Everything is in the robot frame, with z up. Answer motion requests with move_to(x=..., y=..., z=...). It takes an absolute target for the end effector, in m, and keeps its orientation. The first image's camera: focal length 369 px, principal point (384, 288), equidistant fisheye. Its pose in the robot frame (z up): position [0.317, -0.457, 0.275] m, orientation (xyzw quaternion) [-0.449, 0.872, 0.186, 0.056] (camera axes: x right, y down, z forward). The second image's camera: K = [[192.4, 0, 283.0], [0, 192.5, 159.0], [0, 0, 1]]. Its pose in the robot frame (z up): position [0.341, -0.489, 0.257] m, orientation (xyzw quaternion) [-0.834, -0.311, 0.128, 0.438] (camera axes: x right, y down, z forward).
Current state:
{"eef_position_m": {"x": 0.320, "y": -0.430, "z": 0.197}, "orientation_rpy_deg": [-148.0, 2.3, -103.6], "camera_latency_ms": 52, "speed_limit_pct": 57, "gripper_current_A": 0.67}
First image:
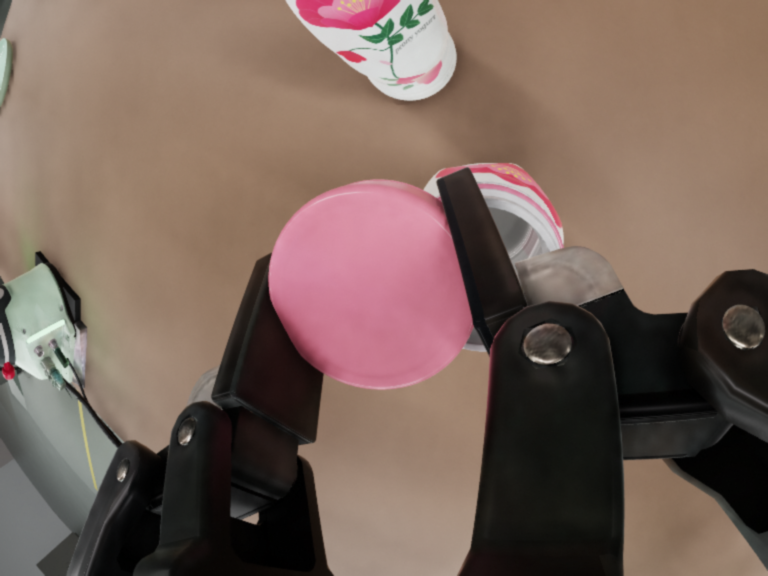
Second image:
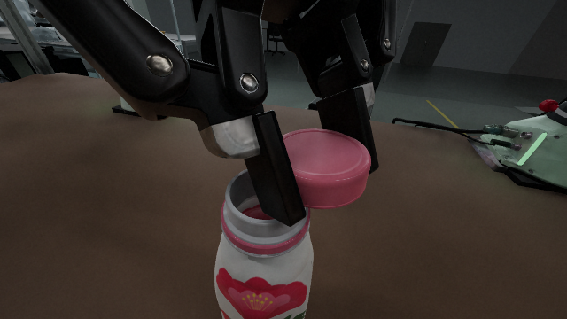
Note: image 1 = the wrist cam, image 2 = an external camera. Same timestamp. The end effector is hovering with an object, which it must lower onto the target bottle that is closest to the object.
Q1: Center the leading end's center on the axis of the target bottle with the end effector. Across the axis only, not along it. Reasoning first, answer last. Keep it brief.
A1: Now at {"x": 0.320, "y": -0.430, "z": 0.197}
Move by {"x": -0.013, "y": -0.016, "z": 0.000}
x: 0.320 - 0.013 = 0.307
y: -0.430 - 0.016 = -0.446
z: 0.197 + 0.000 = 0.197
So: move_to(x=0.307, y=-0.446, z=0.197)
